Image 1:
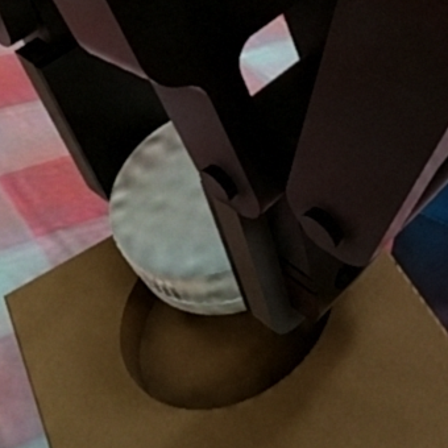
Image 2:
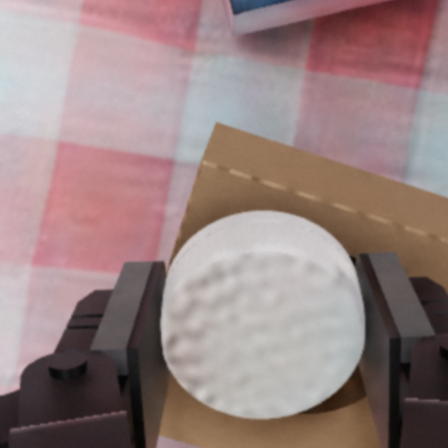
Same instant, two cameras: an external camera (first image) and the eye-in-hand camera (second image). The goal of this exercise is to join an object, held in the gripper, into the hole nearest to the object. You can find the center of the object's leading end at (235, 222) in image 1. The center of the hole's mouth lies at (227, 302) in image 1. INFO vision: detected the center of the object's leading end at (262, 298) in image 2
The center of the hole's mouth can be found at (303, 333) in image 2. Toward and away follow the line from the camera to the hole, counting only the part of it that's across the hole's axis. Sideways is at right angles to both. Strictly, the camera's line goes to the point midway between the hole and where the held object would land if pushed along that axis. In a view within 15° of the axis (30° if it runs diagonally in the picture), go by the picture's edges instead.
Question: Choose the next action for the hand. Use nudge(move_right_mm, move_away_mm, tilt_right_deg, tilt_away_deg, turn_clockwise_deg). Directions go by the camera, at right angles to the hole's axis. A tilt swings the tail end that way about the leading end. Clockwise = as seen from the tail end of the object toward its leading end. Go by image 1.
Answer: nudge(-8.6, -9.8, -1, 5, 0)
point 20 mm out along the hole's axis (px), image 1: (182, 241)
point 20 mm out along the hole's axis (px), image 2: (298, 396)
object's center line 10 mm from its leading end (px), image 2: (263, 327)
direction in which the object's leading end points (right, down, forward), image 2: [-0.06, -0.41, 0.91]
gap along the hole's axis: 5.3 mm
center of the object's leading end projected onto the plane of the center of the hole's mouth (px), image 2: (264, 283)
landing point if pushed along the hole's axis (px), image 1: (245, 238)
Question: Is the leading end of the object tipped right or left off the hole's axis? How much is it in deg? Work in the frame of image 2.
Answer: left, 6°
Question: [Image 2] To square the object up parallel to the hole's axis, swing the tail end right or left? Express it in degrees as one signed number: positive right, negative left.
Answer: -6
